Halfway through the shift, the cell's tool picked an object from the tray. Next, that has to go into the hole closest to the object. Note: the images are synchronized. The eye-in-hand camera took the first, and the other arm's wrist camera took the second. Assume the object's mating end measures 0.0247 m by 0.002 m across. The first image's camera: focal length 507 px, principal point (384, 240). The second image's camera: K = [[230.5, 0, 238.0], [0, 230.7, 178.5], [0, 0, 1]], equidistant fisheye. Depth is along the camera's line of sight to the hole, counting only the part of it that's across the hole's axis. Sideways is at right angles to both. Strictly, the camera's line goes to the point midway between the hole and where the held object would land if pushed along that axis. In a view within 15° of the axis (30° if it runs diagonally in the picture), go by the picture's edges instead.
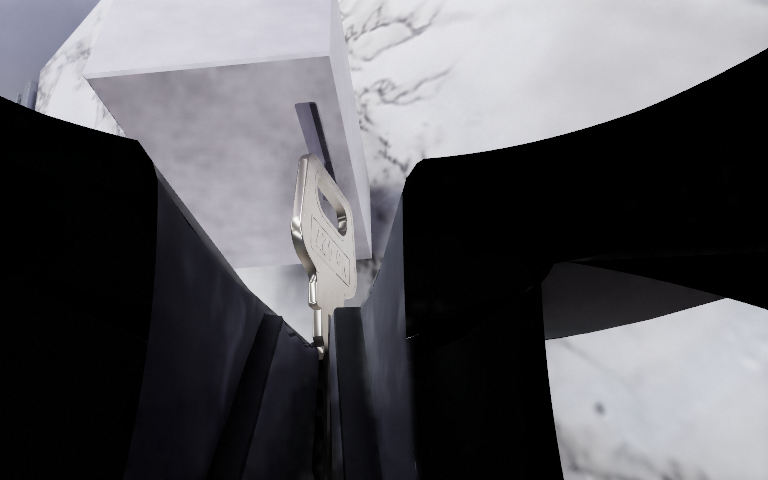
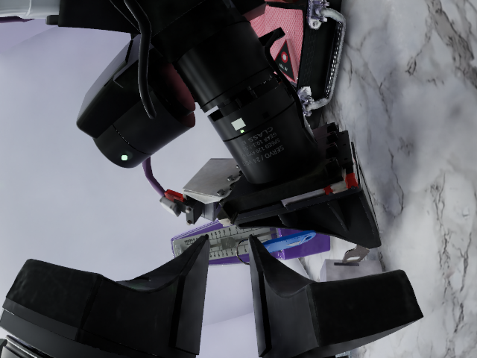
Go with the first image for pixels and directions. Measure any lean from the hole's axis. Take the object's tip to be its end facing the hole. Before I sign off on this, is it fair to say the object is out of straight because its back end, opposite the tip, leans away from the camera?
Yes
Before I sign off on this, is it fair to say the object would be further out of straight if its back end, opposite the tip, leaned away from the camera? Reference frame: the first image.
Yes
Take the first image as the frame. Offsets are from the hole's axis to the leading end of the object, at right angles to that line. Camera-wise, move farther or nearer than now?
Nearer
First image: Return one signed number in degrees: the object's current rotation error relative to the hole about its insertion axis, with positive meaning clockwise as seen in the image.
-11
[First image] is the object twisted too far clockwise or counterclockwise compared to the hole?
counterclockwise
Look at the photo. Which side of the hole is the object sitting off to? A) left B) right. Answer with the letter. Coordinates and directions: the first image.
B
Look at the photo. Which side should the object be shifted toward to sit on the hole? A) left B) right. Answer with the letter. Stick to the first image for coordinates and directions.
A
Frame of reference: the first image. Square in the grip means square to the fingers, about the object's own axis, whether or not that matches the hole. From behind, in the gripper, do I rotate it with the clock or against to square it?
with
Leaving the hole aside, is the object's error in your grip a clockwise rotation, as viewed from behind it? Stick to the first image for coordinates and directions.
No
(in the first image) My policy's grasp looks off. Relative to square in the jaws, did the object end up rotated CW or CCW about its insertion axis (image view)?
CCW
